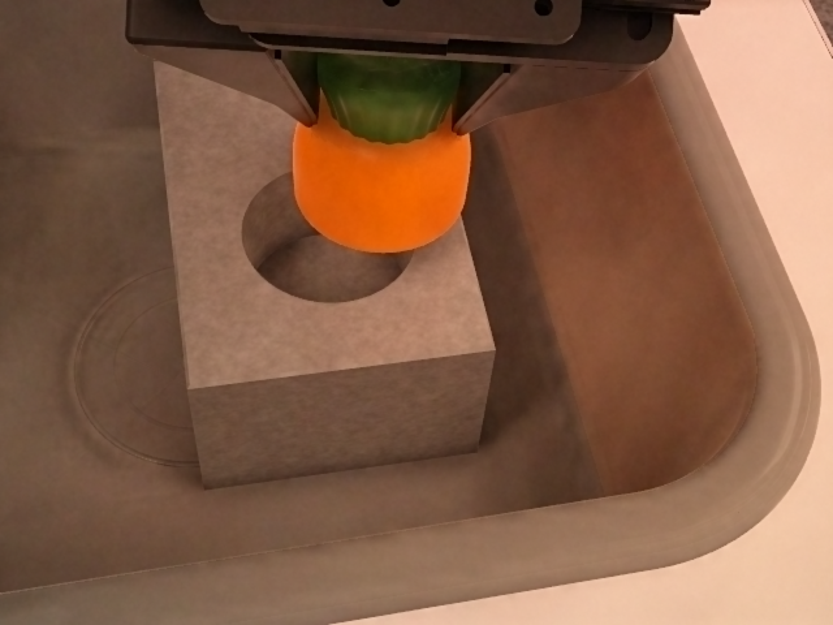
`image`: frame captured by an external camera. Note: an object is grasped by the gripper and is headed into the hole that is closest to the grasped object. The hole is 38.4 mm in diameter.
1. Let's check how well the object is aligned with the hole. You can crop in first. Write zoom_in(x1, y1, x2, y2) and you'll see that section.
zoom_in(140, 0, 560, 420)
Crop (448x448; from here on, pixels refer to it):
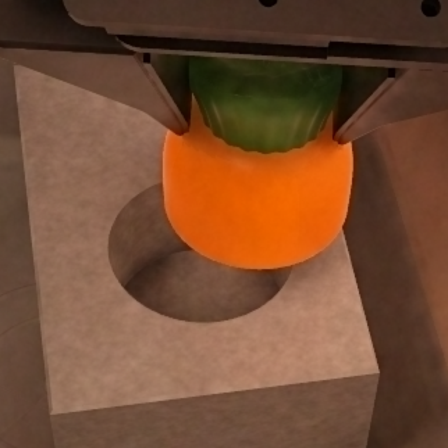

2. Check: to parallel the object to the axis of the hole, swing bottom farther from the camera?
Yes

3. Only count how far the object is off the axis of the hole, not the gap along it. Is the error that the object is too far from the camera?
Yes

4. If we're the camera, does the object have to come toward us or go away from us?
toward us

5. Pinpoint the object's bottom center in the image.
(256, 203)

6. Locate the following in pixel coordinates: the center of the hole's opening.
(202, 246)

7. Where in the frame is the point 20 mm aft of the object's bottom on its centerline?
(259, 129)

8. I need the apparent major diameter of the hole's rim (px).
187

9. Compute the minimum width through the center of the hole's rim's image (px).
146

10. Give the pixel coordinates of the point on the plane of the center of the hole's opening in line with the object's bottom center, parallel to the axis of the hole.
(254, 229)

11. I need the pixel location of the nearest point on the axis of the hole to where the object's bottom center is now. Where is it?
(201, 220)
